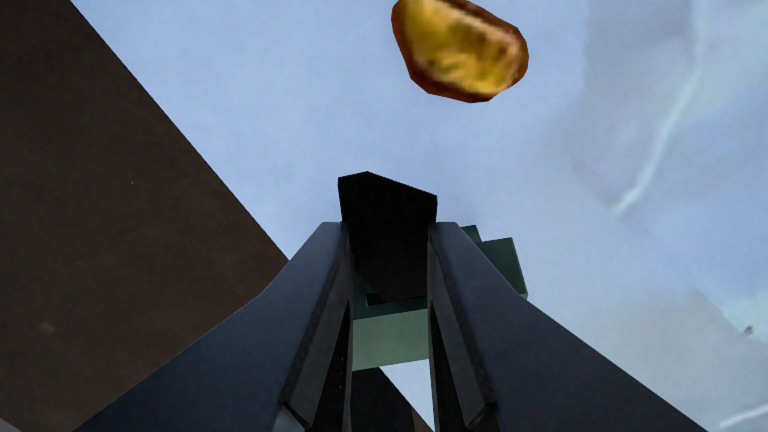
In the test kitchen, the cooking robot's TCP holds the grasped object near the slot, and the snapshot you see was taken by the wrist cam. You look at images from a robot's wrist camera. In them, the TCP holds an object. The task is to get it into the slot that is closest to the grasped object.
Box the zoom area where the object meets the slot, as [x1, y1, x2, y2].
[260, 130, 510, 380]
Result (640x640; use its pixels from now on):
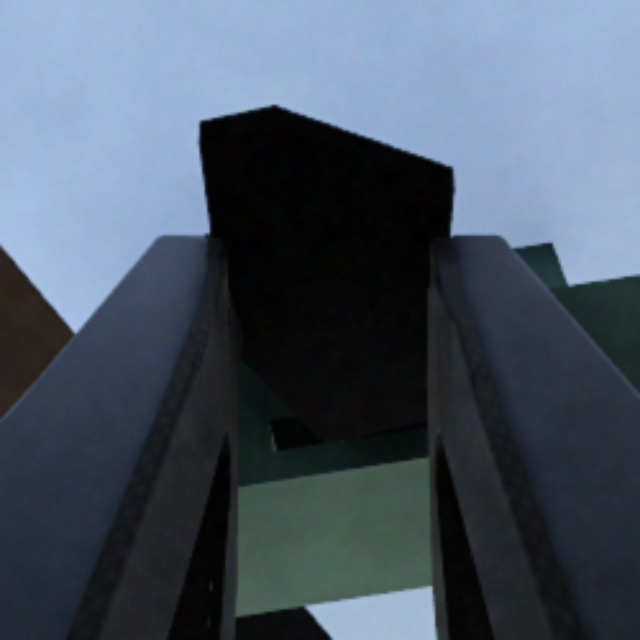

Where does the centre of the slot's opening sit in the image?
(374, 419)

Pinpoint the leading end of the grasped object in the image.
(359, 431)

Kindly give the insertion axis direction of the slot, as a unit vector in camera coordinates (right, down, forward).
[0.07, 0.53, 0.84]

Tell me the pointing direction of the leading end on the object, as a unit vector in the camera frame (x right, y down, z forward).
[0.15, 0.63, 0.76]

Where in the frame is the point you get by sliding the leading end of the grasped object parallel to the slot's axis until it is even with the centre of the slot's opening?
(361, 447)

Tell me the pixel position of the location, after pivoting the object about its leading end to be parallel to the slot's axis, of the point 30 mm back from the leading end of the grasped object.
(335, 237)

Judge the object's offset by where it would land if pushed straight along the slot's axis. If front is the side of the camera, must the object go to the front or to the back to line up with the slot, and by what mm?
To the back, 2 mm.

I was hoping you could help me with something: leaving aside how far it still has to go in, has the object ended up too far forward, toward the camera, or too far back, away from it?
forward

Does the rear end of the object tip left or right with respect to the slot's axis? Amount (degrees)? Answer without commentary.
Left, 4°

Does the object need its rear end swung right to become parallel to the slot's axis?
Yes

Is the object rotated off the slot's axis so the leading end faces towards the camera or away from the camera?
Towards

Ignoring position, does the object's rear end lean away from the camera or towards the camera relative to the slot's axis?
Away

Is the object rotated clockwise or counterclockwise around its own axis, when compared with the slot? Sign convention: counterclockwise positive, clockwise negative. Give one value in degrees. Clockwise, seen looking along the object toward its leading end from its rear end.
-7
